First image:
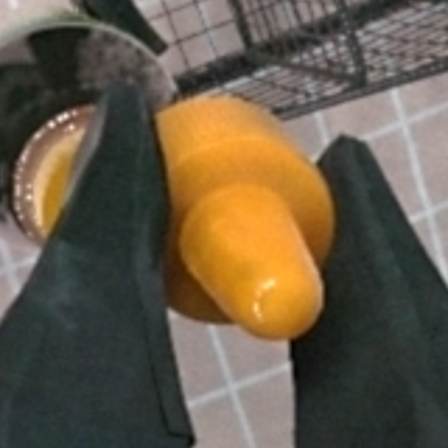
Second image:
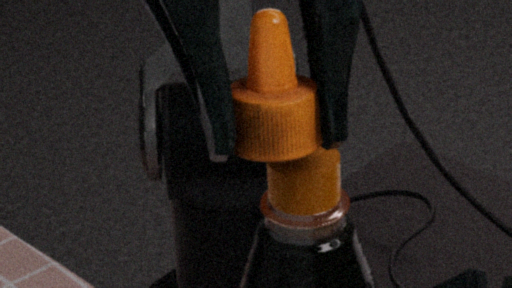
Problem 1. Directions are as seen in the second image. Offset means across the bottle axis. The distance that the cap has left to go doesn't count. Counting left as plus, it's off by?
9 mm
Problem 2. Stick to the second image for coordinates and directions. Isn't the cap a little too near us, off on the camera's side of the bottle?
Yes
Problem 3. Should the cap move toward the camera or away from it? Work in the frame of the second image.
away
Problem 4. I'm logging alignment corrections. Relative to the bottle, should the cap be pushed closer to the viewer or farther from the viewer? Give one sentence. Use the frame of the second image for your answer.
It should be pushed farther from the viewer.
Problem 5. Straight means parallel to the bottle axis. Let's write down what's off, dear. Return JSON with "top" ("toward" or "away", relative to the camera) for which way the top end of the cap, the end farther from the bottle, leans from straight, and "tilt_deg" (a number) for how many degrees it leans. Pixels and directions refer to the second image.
{"top": "away", "tilt_deg": 7.4}
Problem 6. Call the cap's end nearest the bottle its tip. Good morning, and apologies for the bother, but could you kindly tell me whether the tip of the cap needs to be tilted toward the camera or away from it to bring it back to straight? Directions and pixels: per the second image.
Away
